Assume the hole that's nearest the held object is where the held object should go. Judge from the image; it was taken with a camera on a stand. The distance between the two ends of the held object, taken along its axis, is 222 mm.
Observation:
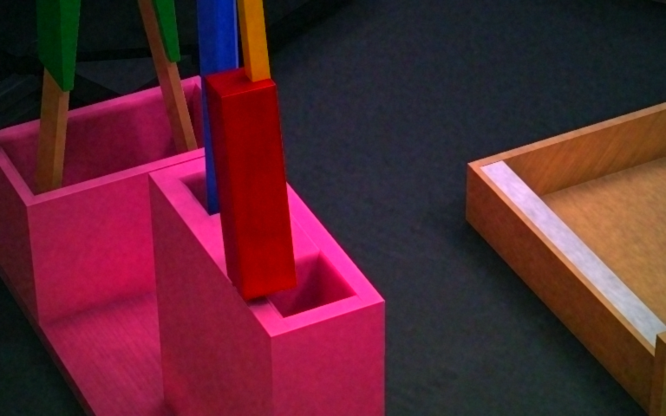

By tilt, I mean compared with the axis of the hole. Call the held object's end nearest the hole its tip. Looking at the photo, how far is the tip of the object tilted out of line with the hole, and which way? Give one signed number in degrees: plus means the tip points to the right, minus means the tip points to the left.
4°
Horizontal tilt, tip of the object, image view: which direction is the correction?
Left
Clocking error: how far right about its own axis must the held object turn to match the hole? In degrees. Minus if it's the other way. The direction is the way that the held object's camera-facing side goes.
+5
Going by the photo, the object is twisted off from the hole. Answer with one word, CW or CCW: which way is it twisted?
CW
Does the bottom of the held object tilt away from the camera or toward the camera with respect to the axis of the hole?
toward
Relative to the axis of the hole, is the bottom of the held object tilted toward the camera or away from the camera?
toward
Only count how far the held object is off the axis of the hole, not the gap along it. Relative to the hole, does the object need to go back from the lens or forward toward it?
Back from the lens, 2.7 mm.
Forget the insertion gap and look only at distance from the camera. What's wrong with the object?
Too close to the camera.
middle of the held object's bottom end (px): (262, 281)
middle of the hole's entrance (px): (300, 283)
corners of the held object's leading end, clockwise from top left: (227, 276), (279, 263), (297, 287), (244, 300)
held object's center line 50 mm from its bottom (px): (243, 114)
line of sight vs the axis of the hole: 52 degrees
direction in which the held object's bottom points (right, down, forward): [0.08, 0.88, 0.47]
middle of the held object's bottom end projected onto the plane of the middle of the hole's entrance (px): (262, 290)
